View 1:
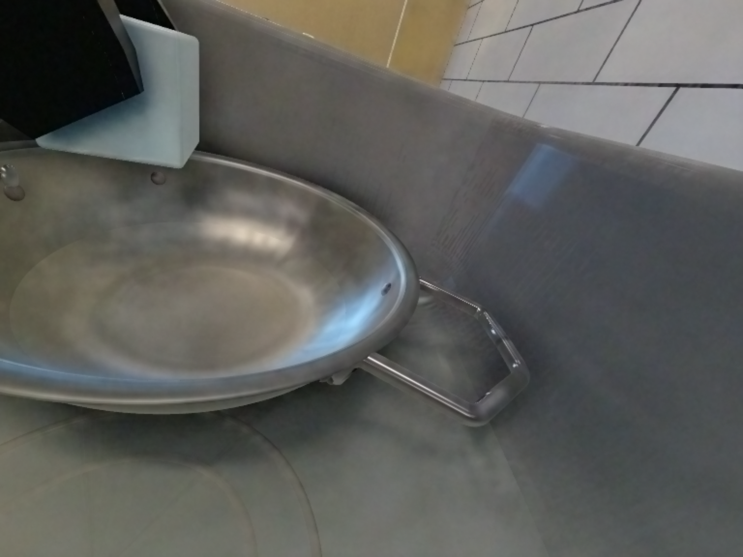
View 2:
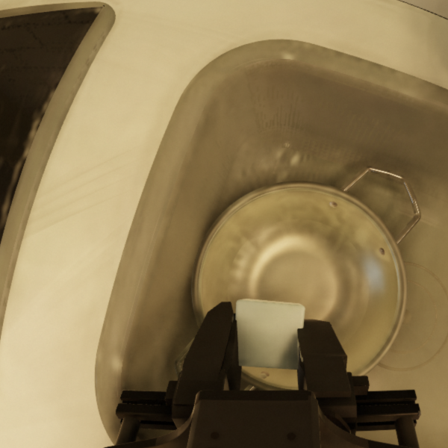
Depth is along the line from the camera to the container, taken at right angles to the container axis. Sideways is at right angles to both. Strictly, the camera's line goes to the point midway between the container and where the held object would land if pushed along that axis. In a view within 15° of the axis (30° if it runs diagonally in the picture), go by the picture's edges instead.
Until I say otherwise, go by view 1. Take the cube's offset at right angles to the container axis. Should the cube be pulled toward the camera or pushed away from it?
pulled

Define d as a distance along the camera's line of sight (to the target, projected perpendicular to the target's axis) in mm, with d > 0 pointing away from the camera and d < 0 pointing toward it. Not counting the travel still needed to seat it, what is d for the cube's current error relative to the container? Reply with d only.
14

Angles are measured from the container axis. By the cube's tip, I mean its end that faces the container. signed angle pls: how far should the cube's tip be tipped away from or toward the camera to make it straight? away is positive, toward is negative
+2°

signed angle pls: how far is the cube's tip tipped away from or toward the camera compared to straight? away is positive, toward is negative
-2°

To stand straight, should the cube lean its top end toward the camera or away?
toward

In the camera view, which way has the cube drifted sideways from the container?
To the left

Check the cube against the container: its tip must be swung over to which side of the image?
Left

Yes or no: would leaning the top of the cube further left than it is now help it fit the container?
no

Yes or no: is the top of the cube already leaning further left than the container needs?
yes
